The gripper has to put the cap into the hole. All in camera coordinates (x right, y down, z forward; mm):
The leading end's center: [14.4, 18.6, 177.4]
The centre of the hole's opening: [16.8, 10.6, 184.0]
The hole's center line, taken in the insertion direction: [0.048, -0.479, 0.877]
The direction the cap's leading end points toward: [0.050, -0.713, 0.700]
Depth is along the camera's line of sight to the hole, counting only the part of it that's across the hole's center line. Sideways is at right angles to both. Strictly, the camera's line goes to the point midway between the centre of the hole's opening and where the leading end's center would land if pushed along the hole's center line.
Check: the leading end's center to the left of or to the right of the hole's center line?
left
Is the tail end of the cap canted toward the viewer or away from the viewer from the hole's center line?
away
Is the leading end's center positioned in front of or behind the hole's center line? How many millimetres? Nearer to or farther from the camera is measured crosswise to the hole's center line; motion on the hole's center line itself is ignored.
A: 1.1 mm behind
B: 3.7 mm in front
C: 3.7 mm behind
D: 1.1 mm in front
C
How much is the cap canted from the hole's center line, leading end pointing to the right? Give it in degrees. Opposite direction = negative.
2
